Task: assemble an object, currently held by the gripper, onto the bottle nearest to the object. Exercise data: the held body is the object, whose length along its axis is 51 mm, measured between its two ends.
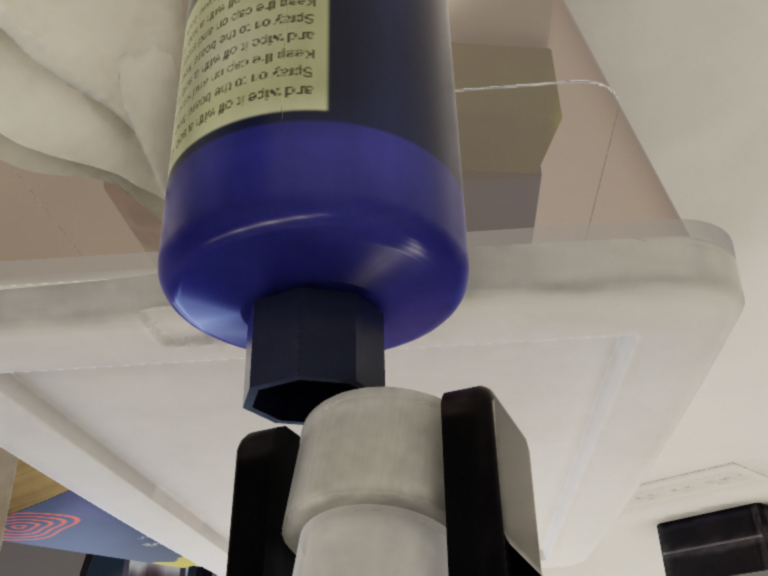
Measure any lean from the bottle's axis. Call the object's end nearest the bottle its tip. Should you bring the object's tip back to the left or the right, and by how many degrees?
The left, 8°

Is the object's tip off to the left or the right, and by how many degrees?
The right, 8°

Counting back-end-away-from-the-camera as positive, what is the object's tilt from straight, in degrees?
-19 degrees

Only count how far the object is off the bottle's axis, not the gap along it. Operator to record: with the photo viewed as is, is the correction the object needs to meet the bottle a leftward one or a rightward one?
Leftward
